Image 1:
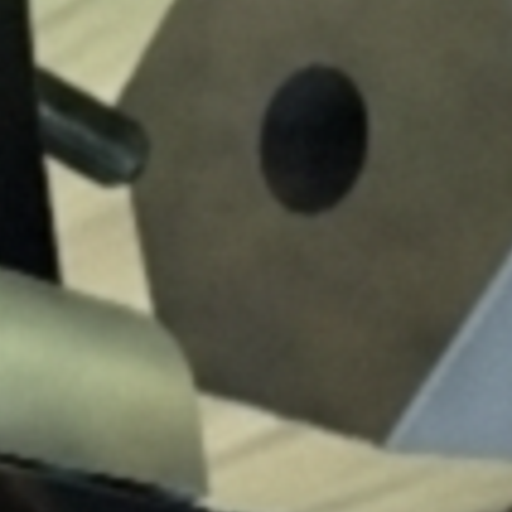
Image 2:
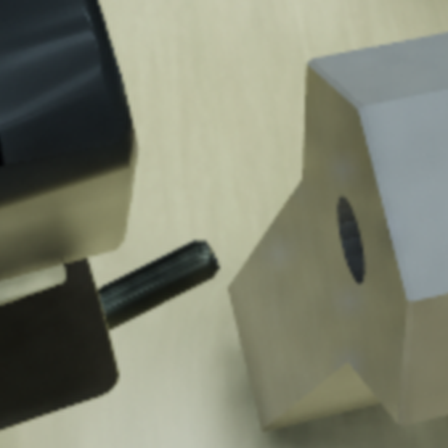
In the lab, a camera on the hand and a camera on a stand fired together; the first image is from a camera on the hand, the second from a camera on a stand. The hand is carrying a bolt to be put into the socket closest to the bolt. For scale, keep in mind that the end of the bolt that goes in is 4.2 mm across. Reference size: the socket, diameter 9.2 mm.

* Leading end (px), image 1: [133, 161]
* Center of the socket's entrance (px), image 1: [312, 139]
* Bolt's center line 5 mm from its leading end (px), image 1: [64, 122]
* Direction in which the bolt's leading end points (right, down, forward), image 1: [0.83, 0.46, 0.32]
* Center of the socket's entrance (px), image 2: [350, 240]
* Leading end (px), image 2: [213, 254]
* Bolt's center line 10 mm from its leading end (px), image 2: [121, 300]
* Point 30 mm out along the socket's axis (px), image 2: [58, 305]
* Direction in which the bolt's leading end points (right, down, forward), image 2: [0.89, -0.45, 0.08]
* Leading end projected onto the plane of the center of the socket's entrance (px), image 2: [353, 223]
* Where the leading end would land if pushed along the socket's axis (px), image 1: [317, 189]
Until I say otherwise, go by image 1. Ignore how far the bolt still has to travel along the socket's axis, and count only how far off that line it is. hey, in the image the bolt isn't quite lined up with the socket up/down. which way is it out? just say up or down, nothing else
down
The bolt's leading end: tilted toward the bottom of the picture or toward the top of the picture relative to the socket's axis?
Down
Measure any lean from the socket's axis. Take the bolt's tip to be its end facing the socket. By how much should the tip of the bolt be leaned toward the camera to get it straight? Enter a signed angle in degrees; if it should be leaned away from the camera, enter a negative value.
-12°
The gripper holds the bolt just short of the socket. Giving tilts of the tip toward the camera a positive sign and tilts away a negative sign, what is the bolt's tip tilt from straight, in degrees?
+12°
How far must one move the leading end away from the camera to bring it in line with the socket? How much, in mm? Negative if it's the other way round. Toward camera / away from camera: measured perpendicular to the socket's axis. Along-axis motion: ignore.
1.1
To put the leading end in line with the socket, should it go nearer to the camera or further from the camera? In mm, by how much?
1.1 mm further
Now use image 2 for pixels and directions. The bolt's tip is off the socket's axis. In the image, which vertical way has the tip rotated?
Up
